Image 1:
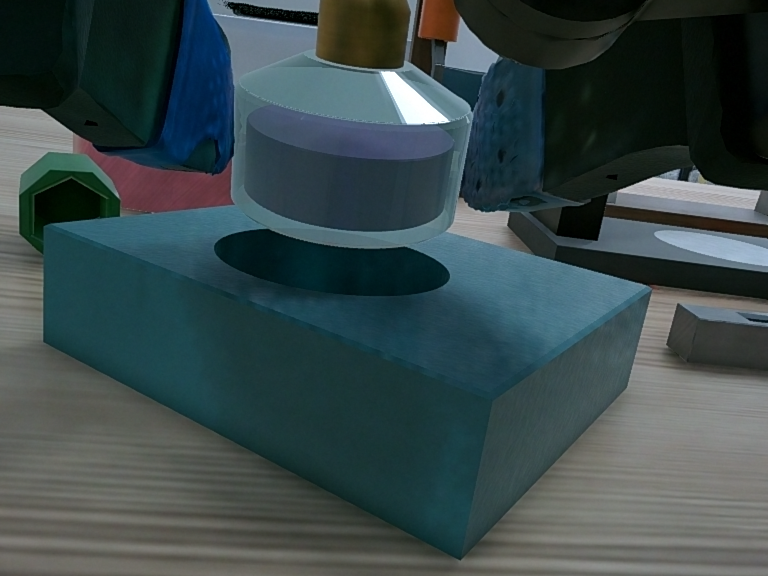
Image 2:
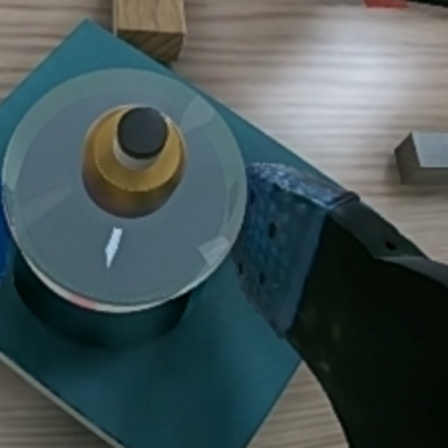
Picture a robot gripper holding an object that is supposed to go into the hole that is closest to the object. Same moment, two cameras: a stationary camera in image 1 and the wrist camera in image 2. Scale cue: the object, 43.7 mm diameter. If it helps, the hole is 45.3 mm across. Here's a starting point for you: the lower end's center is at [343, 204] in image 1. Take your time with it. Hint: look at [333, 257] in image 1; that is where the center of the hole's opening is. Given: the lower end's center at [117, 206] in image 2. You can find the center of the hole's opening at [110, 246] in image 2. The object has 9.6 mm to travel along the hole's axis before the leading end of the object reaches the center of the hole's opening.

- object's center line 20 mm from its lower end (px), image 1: [355, 102]
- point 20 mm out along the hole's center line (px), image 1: [346, 154]
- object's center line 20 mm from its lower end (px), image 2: [125, 182]
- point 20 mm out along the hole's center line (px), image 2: [118, 212]
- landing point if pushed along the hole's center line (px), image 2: [113, 222]
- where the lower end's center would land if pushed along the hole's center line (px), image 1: [338, 251]
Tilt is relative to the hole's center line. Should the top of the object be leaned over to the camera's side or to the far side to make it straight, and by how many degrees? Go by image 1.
To the far side, 10 degrees.
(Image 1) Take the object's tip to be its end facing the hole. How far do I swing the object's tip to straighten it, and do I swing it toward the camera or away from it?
10°, toward the camera
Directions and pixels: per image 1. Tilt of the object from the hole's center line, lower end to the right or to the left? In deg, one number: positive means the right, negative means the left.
1
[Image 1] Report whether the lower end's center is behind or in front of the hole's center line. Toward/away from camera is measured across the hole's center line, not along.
behind
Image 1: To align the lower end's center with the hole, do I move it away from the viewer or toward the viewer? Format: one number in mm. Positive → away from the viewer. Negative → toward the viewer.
-5.5
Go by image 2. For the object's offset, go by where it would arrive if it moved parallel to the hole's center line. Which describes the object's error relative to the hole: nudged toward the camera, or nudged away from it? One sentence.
It's nudged away from the camera.
